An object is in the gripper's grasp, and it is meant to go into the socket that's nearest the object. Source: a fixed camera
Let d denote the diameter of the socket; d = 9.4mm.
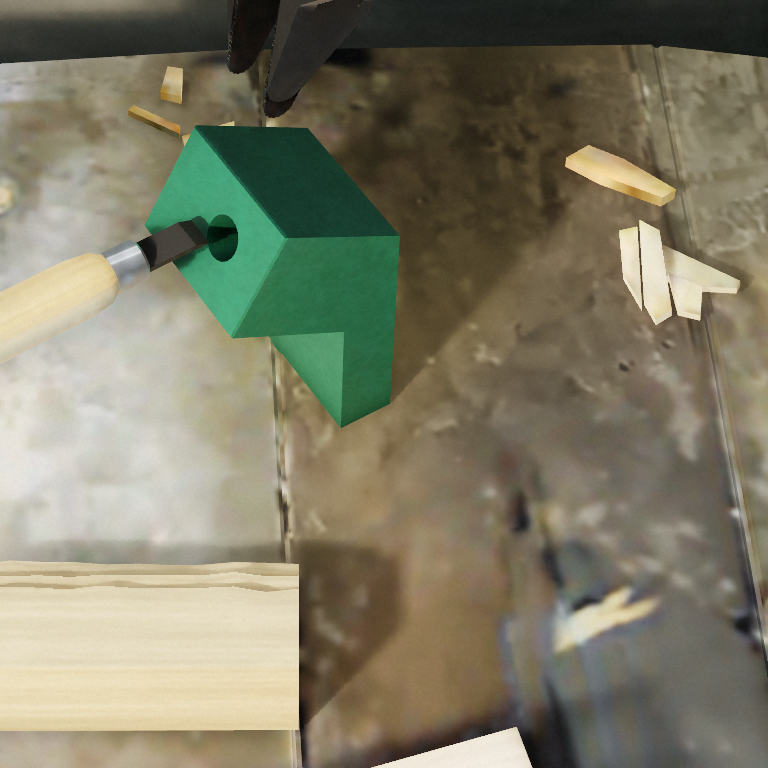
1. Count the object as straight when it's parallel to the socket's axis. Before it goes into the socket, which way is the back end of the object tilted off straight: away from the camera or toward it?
The back end is tilted 21° away from the camera.
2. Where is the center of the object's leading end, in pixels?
[200, 230]
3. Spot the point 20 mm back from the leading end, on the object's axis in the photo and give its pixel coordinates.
[111, 274]
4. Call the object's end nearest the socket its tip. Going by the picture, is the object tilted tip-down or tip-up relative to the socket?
tip-up
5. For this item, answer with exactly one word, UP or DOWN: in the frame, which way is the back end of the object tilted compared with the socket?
DOWN
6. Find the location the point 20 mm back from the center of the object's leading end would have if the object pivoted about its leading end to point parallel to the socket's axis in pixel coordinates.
[119, 231]
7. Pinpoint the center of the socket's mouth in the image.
[222, 238]
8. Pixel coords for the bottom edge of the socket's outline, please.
[223, 262]
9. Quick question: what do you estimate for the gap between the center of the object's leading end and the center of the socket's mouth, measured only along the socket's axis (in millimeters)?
3.9
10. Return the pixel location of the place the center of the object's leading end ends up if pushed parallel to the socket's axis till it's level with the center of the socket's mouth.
[215, 230]
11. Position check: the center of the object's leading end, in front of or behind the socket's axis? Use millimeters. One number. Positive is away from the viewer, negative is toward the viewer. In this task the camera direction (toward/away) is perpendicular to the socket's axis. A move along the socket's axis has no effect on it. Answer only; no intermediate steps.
2.0
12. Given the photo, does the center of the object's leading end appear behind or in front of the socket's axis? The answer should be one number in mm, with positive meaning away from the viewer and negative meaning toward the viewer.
2.0
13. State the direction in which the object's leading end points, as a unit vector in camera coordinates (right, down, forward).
[0.83, -0.45, 0.34]
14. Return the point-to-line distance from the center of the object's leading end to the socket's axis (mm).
2.6
